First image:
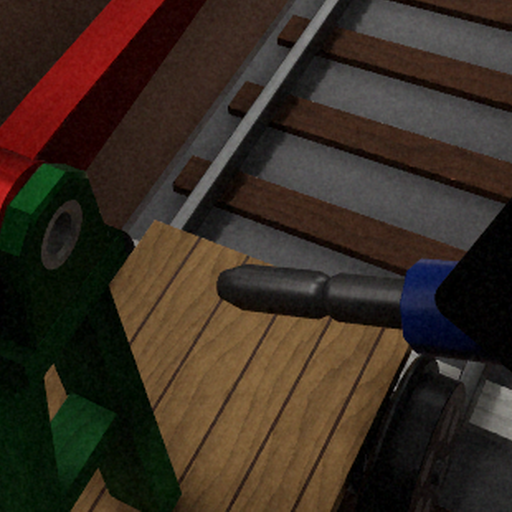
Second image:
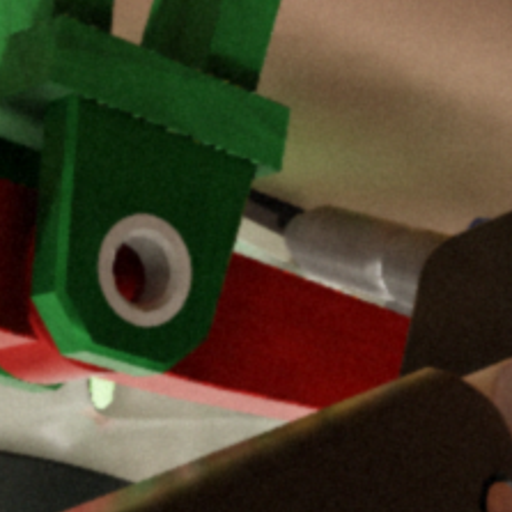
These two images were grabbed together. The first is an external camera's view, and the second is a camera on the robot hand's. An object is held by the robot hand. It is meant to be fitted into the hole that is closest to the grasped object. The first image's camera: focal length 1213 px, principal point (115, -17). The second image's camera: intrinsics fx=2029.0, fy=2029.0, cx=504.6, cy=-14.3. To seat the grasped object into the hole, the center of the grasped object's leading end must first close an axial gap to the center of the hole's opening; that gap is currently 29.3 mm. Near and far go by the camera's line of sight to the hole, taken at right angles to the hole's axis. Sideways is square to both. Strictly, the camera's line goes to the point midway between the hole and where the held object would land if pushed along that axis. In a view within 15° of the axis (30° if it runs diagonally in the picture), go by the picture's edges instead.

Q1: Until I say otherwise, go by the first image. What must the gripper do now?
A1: Swing the object's back end 13° down in the image and 13° farther from the camera, pivoting on its leading end. Shift the object 2 mm down in the image. Then slide it straight in.
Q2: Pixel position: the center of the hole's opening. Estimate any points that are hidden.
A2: (61, 234)
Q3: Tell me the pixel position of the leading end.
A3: (223, 284)
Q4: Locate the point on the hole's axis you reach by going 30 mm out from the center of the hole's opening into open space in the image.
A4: (222, 300)
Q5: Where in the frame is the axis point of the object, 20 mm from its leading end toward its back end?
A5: (342, 297)
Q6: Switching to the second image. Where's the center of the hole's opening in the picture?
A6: (144, 270)
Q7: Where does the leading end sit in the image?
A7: (303, 235)
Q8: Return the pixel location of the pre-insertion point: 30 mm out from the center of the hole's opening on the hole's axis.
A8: (325, 229)
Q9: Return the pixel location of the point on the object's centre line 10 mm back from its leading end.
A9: (358, 251)
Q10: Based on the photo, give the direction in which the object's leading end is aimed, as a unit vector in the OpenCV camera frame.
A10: [-0.59, -0.04, 0.81]
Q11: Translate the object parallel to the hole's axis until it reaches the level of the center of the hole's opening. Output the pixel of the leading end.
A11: (127, 275)
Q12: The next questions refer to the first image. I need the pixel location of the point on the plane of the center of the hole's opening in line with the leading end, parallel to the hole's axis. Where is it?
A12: (67, 221)
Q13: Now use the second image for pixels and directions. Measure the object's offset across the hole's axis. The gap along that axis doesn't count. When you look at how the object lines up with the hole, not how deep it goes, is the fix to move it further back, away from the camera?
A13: Yes
